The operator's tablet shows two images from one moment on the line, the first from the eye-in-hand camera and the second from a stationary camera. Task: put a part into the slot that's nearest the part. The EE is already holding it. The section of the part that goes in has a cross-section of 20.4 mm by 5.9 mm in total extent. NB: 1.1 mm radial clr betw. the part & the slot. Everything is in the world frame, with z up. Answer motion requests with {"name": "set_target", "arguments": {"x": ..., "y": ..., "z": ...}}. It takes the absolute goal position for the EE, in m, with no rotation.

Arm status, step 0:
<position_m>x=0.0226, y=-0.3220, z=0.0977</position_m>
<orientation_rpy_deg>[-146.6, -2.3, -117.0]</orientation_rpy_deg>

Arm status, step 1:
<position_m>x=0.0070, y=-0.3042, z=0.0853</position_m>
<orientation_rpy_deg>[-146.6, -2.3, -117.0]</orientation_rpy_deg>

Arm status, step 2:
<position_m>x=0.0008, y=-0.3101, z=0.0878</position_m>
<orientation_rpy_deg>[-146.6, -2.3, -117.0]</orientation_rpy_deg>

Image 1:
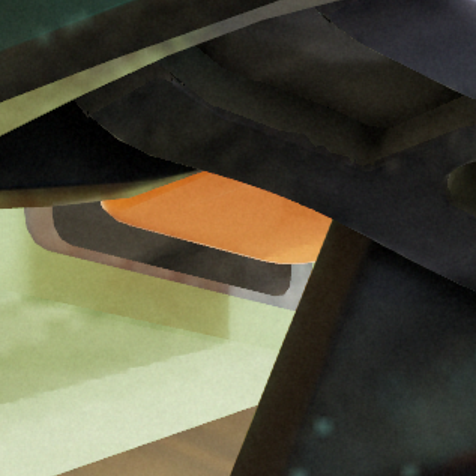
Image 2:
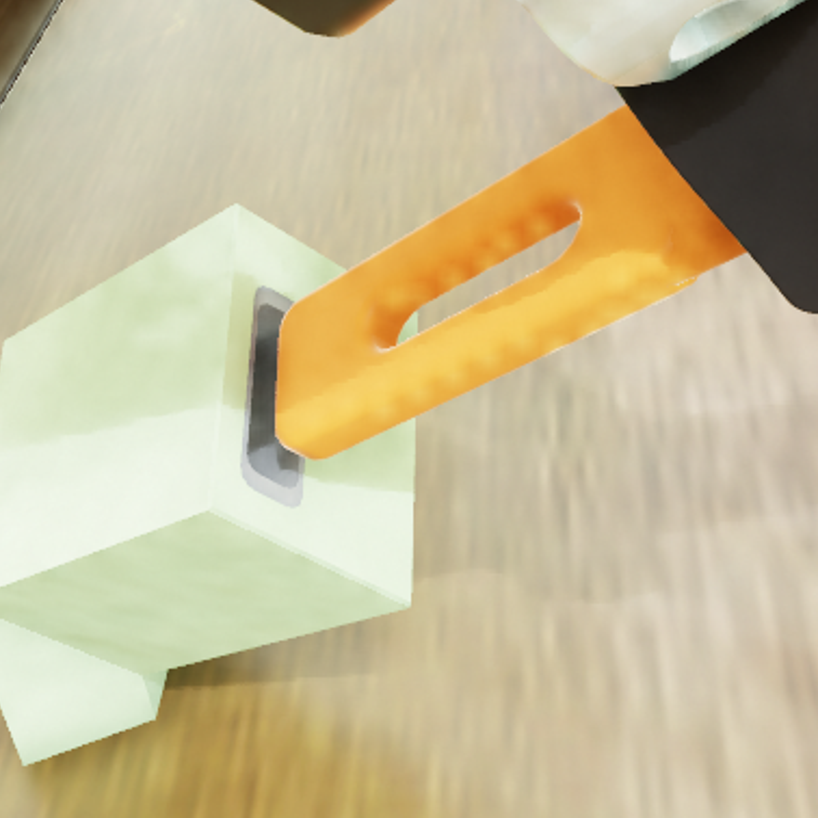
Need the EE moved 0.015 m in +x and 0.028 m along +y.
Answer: {"name": "set_target", "arguments": {"x": 0.0158, "y": -0.2821, "z": 0.0878}}
